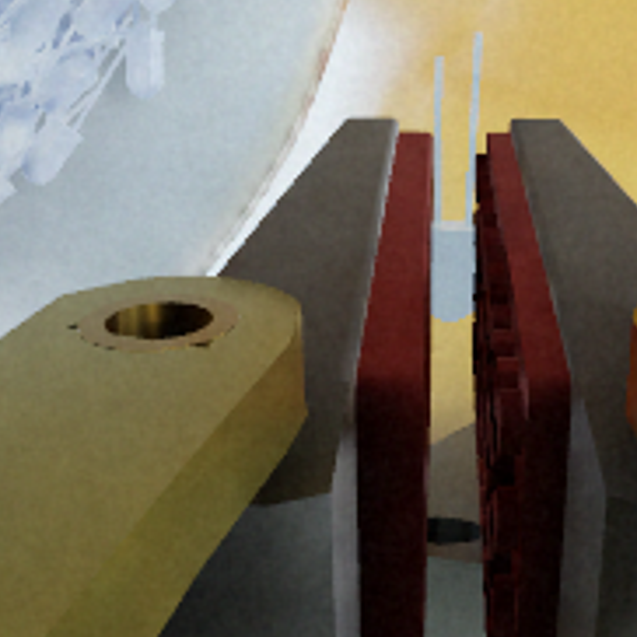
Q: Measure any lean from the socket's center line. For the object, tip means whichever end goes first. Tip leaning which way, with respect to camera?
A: Away from the camera.

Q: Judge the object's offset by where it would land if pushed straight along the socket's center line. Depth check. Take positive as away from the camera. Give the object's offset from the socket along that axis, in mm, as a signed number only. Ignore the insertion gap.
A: -6.4
